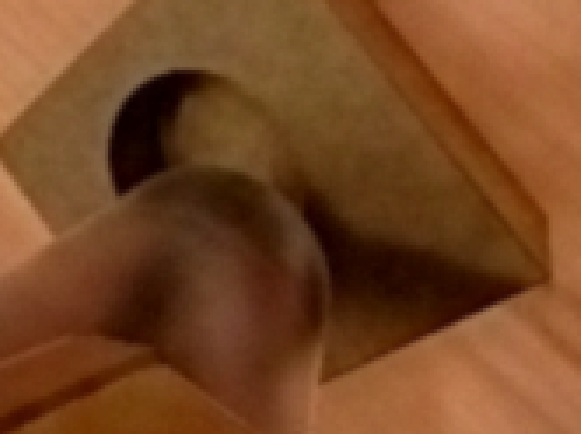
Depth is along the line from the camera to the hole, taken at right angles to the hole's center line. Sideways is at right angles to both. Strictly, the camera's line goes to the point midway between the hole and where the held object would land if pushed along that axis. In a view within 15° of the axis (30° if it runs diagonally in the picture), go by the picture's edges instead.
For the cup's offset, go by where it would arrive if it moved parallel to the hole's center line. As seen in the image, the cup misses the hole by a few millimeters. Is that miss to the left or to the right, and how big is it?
To the right, 18.0 mm

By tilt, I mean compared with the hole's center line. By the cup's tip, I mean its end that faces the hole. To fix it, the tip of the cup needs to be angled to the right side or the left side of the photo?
It needs to be angled to the right side.

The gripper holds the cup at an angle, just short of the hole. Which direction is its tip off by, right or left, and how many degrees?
Left, 4 degrees

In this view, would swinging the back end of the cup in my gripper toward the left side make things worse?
No
